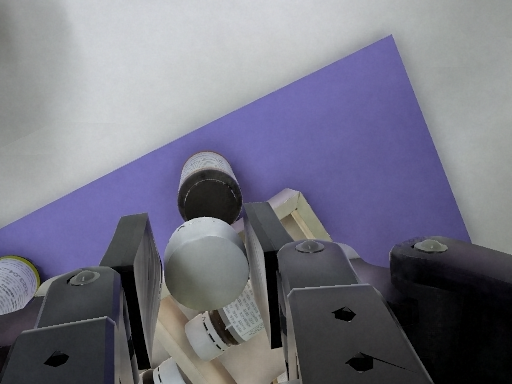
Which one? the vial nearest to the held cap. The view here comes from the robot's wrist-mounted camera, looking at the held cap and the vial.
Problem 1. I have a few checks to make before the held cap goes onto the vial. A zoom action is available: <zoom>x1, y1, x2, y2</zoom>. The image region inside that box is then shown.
<zoom>80, 170, 260, 350</zoom>
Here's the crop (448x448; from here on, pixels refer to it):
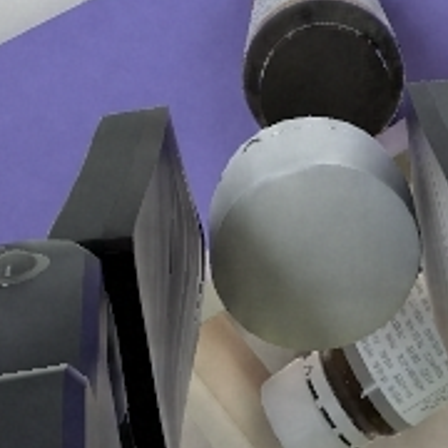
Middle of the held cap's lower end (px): (310, 203)
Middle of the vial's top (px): (325, 93)
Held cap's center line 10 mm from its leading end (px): (315, 244)
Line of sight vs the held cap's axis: 25.2°
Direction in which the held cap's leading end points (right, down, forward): [-0.15, -0.31, 0.94]
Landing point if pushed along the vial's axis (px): (307, 124)
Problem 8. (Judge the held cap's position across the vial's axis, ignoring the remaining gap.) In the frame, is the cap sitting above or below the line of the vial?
Below
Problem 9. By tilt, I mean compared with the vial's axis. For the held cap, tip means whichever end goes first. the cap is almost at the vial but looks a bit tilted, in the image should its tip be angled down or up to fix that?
its tip should be angled down.
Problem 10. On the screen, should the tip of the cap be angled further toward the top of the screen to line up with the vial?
No
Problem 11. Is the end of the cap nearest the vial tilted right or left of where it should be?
left
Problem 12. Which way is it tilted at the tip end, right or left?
left
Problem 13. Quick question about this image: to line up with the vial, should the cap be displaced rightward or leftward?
It should be displaced rightward.
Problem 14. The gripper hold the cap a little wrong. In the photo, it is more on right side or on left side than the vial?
Left side
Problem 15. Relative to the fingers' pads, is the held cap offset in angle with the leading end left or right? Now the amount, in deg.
Left, 0.6°
